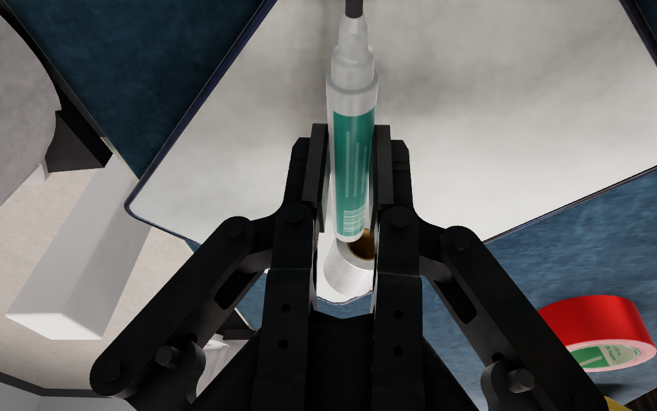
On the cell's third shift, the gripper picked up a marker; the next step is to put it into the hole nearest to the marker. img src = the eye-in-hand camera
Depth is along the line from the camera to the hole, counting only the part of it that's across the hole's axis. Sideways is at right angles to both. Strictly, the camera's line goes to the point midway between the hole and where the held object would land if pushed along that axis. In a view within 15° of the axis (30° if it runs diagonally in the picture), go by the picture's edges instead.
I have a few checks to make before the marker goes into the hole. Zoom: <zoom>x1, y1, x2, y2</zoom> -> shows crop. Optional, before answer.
<zoom>280, 160, 410, 290</zoom>
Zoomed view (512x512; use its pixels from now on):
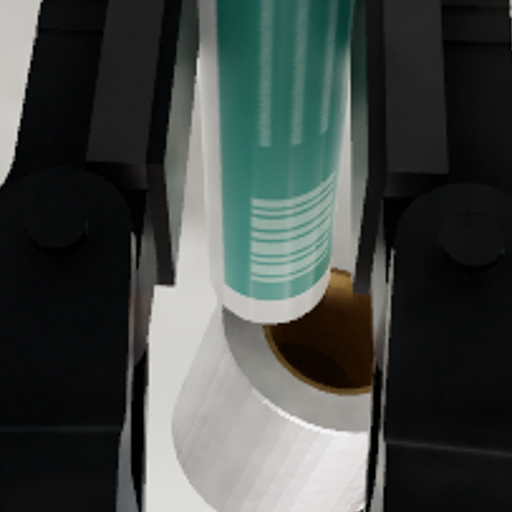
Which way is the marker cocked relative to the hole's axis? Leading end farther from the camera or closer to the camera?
farther
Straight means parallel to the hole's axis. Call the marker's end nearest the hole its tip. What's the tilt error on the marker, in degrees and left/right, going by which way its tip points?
9.8° right
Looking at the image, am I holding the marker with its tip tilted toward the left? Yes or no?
No
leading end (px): (269, 270)
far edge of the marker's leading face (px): (292, 221)
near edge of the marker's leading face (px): (245, 320)
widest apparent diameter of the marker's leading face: 121 px
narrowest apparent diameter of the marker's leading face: 107 px
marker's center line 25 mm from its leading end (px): (271, 178)
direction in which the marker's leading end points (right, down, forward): [0.03, 0.51, 0.86]
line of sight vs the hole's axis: 37.4 degrees
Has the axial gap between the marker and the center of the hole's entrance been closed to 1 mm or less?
no
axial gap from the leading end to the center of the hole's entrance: 7 mm
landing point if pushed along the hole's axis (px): (256, 297)
